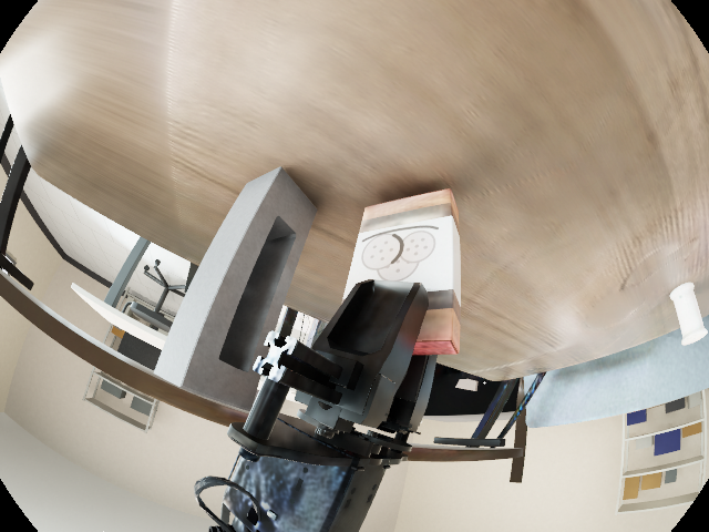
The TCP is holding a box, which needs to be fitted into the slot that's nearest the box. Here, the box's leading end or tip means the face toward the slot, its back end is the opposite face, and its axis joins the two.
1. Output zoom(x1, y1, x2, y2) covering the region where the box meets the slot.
zoom(150, 60, 580, 490)
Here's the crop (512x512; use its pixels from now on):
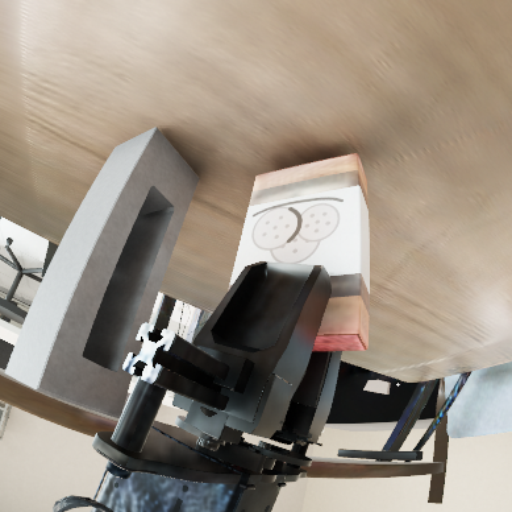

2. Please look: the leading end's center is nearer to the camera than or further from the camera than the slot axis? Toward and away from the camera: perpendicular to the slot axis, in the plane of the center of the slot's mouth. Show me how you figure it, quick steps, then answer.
Leading end at (248, 253), slot at (133, 271)
Gap along the axis ≈ 34.4 mm
Pushed straight in, it lands at (183, 261)
Its miss has a component of 50.4 px further from the camera
Scale that way ≈ 1.66 px/mm
Offset = 50.4 / 1.66 = 30.4 mm
Final answer: Further

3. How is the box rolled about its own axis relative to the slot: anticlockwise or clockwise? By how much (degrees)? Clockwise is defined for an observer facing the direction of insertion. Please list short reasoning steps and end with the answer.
Across its leading end, its midline runs from (228, 343) to (263, 185)
Matched to the slot, that would run from (228, 343) to (263, 184)
So it's rolled about 1° clockwise
Final answer: 1° clockwise

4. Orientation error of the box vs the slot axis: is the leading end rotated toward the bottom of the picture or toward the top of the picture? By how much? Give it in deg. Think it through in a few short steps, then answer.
Leading end at (248, 253)
30 mm back along its center line: (320, 243)
If it were straight, that would be at (320, 243)
The difference has a component of 0.3 px toward the bottom of the picture
At about 2.78 px/mm, that's 0.3 / 2.78 = 0.1 mm
Its back end leans asin(0.1 / 30) = 0° that way
Final answer: 0°

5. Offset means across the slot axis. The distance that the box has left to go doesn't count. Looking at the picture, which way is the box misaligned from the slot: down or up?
Up

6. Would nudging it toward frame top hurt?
Yes
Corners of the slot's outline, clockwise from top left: (152, 183), (175, 207), (117, 373), (81, 356)
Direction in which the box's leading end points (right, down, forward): [-0.86, 0.12, 0.49]
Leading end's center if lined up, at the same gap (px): (202, 262)
